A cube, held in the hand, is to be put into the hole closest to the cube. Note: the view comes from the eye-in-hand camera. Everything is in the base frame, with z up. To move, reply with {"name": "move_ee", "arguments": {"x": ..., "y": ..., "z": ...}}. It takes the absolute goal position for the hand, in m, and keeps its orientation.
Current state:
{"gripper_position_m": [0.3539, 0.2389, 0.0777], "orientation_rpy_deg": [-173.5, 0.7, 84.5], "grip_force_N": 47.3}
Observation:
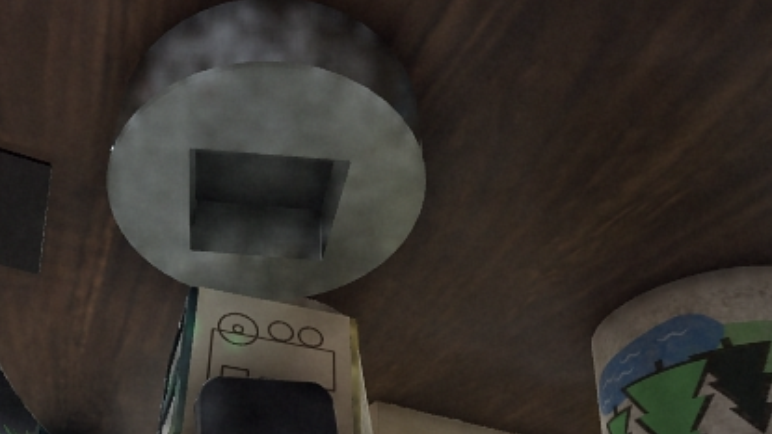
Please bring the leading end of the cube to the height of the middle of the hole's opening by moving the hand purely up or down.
{"name": "move_ee", "arguments": {"x": 0.3539, "y": 0.2389, "z": 0.0393}}
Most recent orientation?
[-173.5, 0.7, 84.5]
